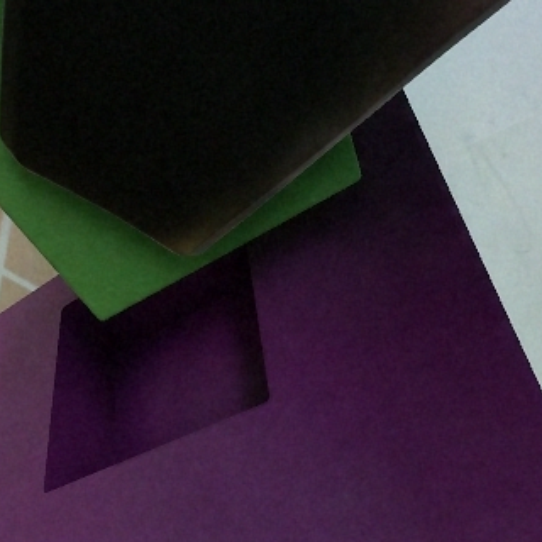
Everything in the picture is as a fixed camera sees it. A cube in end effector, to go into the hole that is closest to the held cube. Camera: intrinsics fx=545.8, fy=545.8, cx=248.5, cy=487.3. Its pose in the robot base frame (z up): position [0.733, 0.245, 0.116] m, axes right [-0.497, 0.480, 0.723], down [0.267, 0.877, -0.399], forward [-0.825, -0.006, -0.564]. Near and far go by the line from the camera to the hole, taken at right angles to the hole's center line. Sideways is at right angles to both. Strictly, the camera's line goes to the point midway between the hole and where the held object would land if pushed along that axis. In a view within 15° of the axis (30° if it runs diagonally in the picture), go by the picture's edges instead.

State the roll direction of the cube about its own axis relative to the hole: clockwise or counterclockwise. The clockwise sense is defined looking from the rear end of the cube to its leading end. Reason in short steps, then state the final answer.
Across its leading end, its midline runs from [97, 254] to [318, 119]
Matched to the hole, that would run from [98, 244] to [323, 128]
So it's rolled about 9° counterclockwise
Answer: counterclockwise
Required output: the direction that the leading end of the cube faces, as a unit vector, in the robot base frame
[-0.71, 0.63, -0.32]
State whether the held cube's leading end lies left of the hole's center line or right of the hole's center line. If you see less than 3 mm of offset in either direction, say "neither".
right
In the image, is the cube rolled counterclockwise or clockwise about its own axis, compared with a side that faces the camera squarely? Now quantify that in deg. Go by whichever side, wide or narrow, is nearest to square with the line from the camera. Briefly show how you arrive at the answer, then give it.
Across its leading end, its midline runs from [97, 254] to [318, 119]
Square to the camera, that would run from [98, 259] to [315, 115]
So it's rolled about 5° clockwise
Answer: clockwise, 5°
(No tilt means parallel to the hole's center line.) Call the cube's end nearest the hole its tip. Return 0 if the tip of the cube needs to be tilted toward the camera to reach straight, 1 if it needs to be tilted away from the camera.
1
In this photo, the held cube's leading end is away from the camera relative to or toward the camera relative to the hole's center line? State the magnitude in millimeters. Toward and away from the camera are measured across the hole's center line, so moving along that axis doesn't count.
away, 6.0 mm
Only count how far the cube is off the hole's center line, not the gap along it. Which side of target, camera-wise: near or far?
Far.
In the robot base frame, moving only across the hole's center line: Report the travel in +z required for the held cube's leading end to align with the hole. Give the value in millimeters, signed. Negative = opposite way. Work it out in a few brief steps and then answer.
Move right ≈ -19.6 mm, along [-0.41, -0.22, 0.88]
Move away from the camera ≈ -6.0 mm, along [-0.46, -0.79, -0.41]
z: -19.6 × 0.88 + -6.0 × -0.41 = -14.8 mm
Answer: -14.8
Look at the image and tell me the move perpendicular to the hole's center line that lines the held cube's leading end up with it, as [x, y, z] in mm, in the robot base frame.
[10.8, 9.1, -14.9]
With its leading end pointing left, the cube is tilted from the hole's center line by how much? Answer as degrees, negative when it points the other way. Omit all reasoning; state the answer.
8
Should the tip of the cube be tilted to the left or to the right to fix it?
The tip should be tilted to the right.
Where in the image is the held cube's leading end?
[202, 190]
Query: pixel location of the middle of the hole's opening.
[143, 344]
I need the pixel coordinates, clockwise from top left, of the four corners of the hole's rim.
[61, 308], [240, 195], [269, 399], [42, 500]
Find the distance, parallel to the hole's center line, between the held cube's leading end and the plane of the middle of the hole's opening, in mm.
6.3 mm
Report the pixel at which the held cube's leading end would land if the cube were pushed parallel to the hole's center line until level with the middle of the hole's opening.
[227, 226]
